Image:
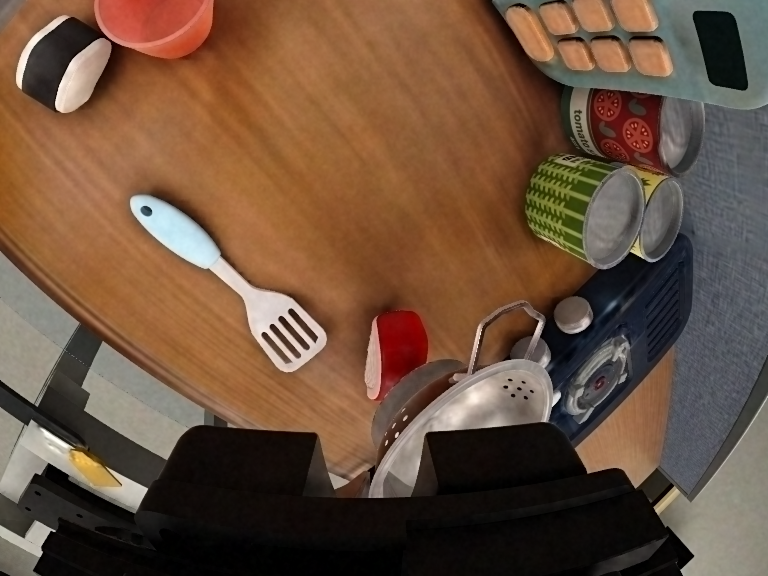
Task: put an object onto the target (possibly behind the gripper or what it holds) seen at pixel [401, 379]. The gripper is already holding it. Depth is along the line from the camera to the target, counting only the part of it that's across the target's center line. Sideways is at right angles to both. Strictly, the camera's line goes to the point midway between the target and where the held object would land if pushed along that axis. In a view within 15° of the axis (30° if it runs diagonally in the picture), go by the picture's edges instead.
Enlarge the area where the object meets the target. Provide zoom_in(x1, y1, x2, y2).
zoom_in(360, 340, 530, 510)
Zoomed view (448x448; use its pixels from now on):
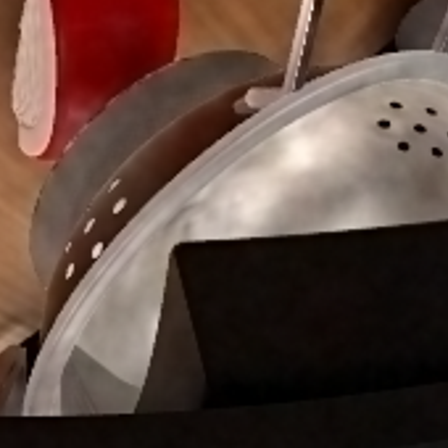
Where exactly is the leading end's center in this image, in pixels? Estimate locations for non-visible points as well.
(173, 188)
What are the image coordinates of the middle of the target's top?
(108, 103)
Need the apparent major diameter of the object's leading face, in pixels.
321
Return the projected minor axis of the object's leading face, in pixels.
197
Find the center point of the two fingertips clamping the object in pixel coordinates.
(41, 364)
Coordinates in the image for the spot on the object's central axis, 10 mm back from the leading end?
(203, 219)
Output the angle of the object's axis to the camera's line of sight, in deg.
52
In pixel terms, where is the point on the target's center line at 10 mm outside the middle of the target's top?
(126, 134)
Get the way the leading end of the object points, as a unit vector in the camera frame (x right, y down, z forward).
[-0.46, -0.33, 0.82]
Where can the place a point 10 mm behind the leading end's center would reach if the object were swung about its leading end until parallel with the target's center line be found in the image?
(196, 225)
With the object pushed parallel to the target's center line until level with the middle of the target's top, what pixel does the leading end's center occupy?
(117, 96)
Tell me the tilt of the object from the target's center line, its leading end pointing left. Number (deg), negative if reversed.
9
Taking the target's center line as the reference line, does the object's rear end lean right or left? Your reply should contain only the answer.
right
